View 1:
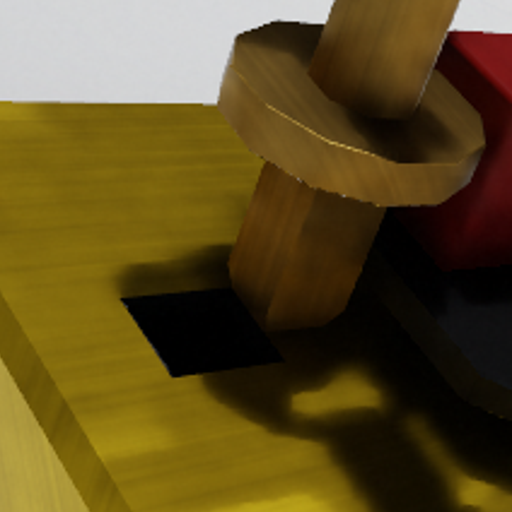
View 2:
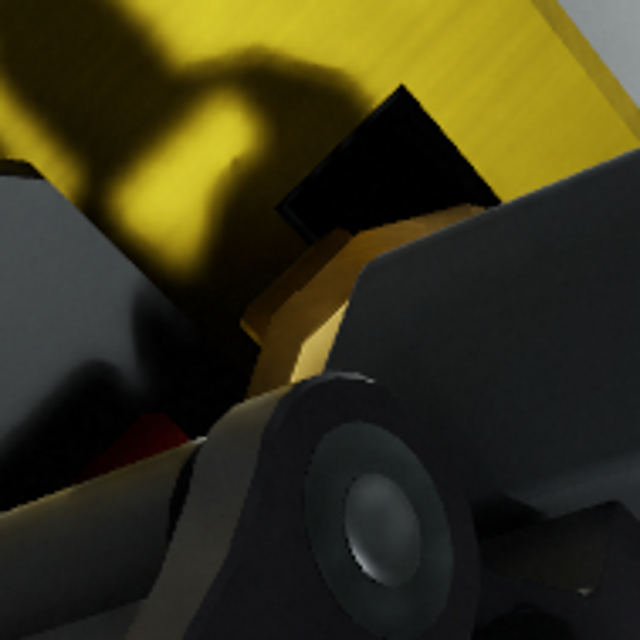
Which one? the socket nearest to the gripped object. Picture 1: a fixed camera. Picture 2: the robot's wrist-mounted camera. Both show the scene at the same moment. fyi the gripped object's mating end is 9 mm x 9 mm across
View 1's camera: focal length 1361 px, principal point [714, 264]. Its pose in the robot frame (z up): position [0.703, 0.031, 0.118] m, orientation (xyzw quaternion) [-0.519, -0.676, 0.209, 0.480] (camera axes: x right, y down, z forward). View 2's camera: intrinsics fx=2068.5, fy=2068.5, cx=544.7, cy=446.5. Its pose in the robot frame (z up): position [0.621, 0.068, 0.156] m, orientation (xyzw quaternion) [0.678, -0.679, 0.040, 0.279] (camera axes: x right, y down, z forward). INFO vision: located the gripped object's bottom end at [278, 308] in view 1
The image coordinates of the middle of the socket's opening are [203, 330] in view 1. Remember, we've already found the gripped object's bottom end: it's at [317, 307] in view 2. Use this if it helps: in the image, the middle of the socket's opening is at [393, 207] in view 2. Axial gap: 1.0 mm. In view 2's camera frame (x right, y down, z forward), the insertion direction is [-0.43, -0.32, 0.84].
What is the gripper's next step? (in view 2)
Move the gripped object 6 mm right and 6 mm toward the top of the picture. Then slide it straight in.

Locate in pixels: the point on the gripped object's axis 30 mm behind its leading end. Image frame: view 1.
[374, 61]

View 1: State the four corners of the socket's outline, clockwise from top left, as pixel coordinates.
[127, 301], [228, 291], [277, 358], [175, 373]

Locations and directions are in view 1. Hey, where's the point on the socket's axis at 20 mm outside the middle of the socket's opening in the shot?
[260, 165]

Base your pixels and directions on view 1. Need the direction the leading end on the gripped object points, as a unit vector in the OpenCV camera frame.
[-0.44, 0.78, 0.44]

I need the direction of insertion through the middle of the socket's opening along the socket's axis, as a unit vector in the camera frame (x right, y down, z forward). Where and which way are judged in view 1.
[-0.43, 0.78, 0.45]

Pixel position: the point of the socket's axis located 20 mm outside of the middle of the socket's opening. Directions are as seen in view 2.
[520, 284]

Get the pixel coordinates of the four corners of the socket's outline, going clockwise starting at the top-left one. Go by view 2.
[285, 207], [401, 94], [495, 206], [385, 316]

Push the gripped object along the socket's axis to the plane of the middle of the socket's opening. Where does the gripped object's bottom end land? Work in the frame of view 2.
[312, 303]

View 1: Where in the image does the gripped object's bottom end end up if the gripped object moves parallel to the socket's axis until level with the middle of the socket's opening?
[275, 315]

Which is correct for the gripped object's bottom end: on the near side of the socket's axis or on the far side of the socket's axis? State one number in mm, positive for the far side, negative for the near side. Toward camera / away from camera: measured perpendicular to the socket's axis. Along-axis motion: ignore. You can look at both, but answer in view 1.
6

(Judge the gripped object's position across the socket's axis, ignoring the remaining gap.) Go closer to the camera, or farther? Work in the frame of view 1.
Closer.
